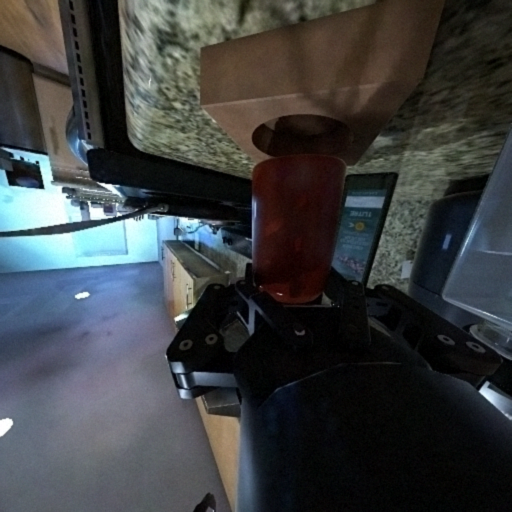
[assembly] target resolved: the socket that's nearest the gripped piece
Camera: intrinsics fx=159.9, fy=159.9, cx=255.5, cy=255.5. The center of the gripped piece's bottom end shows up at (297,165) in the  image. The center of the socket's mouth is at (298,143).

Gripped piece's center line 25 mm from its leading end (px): (294,198)
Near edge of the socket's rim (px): (303,114)
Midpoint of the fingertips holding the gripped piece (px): (285,268)
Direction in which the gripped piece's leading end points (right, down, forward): [0.01, -0.95, -0.30]
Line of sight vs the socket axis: 69°
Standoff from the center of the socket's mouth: 14 mm
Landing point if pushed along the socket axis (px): (299,145)
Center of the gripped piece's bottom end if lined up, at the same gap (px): (296,164)

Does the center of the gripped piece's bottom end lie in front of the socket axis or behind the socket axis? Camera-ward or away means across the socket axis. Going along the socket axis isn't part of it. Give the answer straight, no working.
Behind

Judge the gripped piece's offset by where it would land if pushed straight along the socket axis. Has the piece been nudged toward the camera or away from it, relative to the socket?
Away from it

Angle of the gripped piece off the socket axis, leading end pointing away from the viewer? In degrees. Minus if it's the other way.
-4

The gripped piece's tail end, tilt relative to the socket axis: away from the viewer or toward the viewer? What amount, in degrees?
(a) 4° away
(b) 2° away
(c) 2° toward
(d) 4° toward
a
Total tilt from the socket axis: 6°
